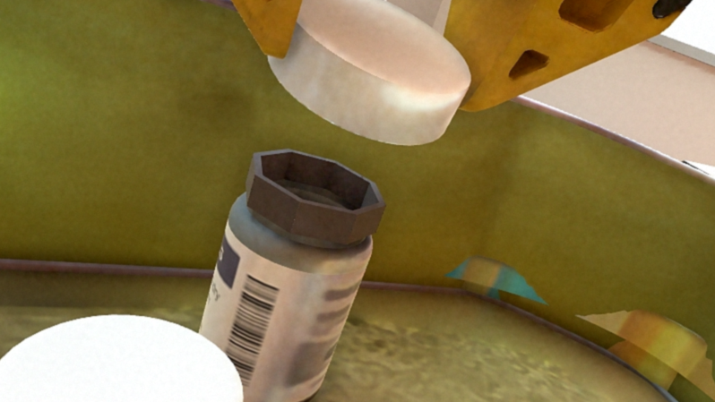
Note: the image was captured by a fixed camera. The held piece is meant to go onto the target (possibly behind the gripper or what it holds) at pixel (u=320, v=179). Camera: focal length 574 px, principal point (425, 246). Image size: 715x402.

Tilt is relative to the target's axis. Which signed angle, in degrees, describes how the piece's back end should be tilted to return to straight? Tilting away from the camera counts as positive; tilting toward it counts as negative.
+13.6°
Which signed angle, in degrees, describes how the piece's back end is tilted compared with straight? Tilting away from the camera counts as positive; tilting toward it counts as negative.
-13.6°
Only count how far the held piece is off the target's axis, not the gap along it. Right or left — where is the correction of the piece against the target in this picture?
Left
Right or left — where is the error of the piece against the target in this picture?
Right
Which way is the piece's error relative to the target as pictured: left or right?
Right
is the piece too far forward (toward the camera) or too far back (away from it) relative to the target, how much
too far forward, 5.4 mm
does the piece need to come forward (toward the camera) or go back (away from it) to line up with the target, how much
back, 5.4 mm
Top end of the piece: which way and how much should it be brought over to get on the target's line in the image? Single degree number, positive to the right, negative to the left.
-4.0°
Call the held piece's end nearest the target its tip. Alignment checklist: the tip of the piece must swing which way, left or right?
right
